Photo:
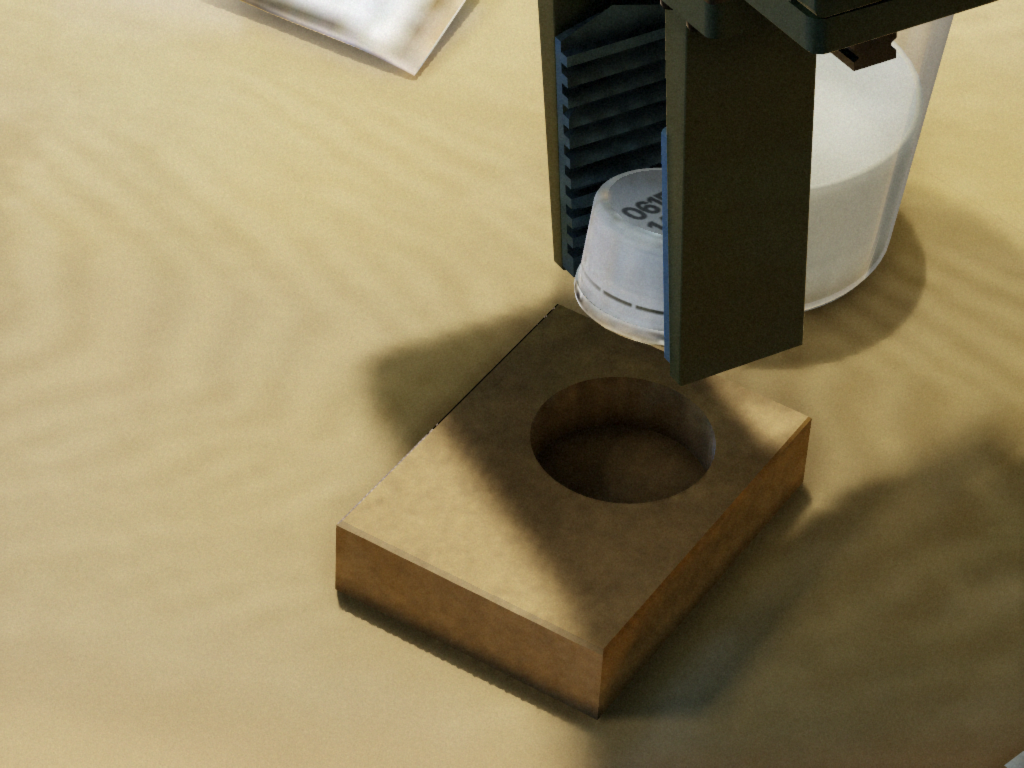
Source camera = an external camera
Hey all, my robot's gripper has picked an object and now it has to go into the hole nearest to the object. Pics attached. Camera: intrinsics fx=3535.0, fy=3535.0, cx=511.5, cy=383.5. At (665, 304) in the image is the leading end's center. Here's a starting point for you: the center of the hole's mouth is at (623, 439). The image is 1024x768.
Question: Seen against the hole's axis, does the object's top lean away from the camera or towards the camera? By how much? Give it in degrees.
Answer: Away, 11.9°
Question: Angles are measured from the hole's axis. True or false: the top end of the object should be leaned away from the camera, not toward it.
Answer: False
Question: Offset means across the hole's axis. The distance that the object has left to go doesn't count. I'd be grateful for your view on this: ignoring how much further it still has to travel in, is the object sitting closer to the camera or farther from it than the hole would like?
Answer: farther
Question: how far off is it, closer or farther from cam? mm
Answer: farther, 3.0 mm
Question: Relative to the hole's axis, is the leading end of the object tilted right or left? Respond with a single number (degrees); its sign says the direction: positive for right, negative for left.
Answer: -3.0
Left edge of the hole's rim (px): (530, 430)
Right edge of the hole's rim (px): (715, 447)
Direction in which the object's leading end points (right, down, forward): [-0.11, 0.86, 0.50]
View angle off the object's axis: 61.5°
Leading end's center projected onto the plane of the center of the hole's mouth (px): (653, 430)
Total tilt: 12.3°
